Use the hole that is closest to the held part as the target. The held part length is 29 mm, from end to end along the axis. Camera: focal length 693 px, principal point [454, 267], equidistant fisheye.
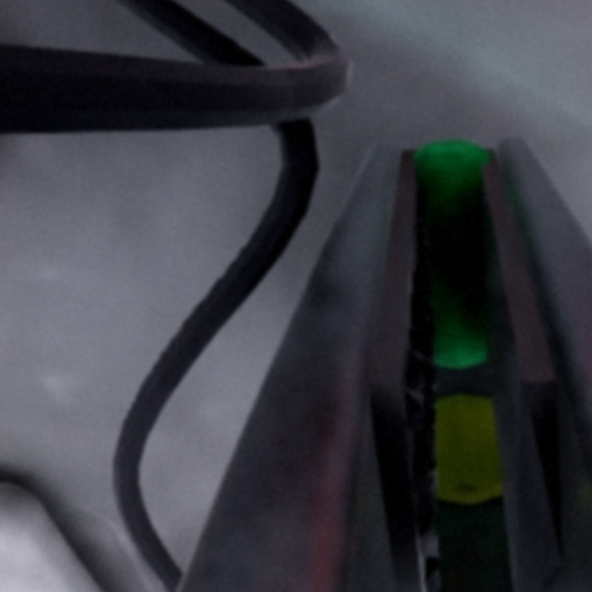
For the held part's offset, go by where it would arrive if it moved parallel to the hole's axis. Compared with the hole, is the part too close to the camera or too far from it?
Too far

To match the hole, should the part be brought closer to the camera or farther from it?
Closer

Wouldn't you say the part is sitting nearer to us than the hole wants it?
No

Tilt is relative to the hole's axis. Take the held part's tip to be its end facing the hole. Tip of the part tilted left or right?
Right

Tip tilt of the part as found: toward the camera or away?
As found, the tip is tilted 4° toward the camera.

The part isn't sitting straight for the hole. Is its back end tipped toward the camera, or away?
Away

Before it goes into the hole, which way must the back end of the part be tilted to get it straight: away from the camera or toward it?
The back end must be tilted 4° toward the camera.

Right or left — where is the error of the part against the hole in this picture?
Left

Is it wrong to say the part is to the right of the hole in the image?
Yes

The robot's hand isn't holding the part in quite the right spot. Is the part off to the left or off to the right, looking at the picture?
It's off to the left.
